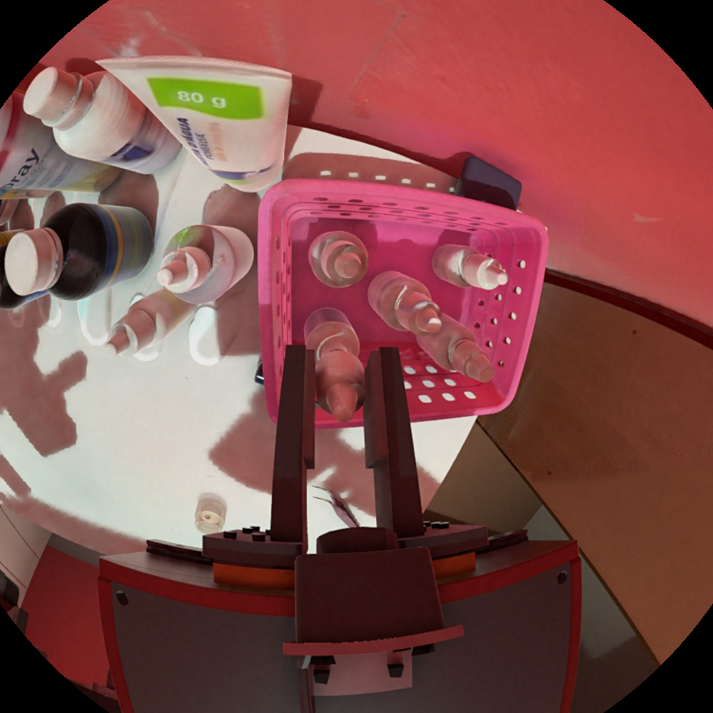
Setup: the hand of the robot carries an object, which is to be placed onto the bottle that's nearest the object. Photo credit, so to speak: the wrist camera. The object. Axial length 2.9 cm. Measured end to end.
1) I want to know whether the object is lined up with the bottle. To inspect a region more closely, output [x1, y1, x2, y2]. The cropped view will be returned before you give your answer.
[230, 270, 390, 430]
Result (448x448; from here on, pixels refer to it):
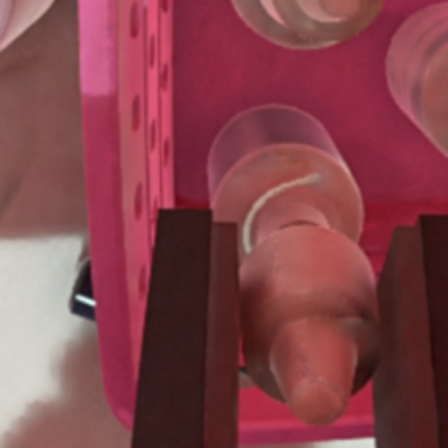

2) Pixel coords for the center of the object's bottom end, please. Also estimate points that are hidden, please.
[305, 287]

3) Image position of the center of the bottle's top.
[299, 255]

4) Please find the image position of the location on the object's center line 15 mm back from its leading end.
[311, 341]

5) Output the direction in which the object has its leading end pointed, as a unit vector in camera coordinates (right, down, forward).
[-0.10, -0.41, 0.91]

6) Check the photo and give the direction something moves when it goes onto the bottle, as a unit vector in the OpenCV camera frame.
[-0.18, -0.40, 0.90]

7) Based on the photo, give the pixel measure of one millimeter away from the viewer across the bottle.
5.1

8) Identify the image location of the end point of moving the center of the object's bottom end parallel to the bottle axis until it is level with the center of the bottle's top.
[283, 214]

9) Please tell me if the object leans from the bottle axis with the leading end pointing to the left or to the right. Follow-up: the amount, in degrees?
5° right

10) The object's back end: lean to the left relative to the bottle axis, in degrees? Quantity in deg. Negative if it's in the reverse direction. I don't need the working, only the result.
5

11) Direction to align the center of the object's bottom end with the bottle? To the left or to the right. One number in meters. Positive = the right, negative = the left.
0.001

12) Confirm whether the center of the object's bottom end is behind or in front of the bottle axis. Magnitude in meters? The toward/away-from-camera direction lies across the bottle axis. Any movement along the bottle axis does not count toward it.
0.008 m in front
